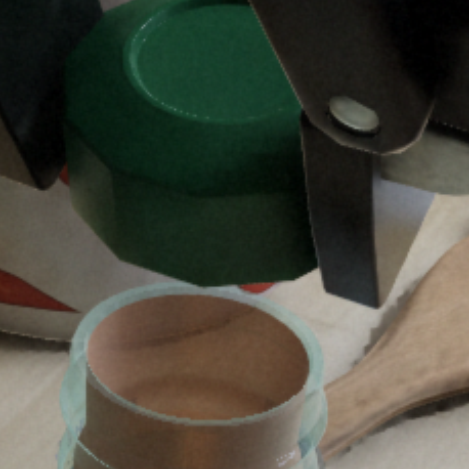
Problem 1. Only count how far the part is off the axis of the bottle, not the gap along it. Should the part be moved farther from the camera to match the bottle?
No
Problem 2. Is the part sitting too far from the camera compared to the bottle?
Yes
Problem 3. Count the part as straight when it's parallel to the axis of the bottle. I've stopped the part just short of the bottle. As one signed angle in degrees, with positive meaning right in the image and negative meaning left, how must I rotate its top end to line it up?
5.5°
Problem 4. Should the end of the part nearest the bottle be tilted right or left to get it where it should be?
left
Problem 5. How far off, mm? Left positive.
-2 mm
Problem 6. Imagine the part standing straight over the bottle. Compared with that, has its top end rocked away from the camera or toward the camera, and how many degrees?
Toward the camera, 15.0 degrees.
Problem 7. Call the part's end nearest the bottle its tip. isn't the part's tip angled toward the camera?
no
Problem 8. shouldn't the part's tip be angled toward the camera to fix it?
yes
